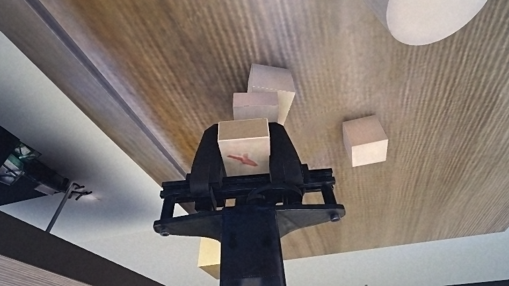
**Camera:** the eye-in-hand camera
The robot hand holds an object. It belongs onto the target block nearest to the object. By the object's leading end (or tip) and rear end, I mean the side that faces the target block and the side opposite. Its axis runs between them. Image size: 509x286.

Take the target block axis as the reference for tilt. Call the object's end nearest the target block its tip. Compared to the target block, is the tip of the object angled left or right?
Left.
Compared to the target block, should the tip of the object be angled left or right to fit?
Right.
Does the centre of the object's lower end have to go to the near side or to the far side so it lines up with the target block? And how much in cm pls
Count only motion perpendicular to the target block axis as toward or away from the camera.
far side, 0.3 cm
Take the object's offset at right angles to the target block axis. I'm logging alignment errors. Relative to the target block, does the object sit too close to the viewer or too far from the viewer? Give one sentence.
It sits too close to the viewer.
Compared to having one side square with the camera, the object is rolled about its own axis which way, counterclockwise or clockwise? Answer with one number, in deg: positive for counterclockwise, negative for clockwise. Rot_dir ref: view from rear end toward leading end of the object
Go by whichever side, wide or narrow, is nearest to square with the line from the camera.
3
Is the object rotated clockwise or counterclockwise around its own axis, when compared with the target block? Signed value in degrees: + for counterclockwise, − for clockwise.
3
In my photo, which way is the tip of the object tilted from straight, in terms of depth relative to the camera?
Toward the camera
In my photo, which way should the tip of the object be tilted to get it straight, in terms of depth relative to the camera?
Away from the camera
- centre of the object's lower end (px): [247, 150]
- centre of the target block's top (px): [256, 139]
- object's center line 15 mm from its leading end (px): [247, 169]
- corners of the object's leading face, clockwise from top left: [218, 121], [267, 117], [269, 172], [231, 175]
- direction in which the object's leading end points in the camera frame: [-0.06, -0.78, 0.62]
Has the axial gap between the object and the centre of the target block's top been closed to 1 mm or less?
no
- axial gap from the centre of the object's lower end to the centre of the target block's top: 1.3 cm
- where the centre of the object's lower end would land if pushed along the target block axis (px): [247, 136]
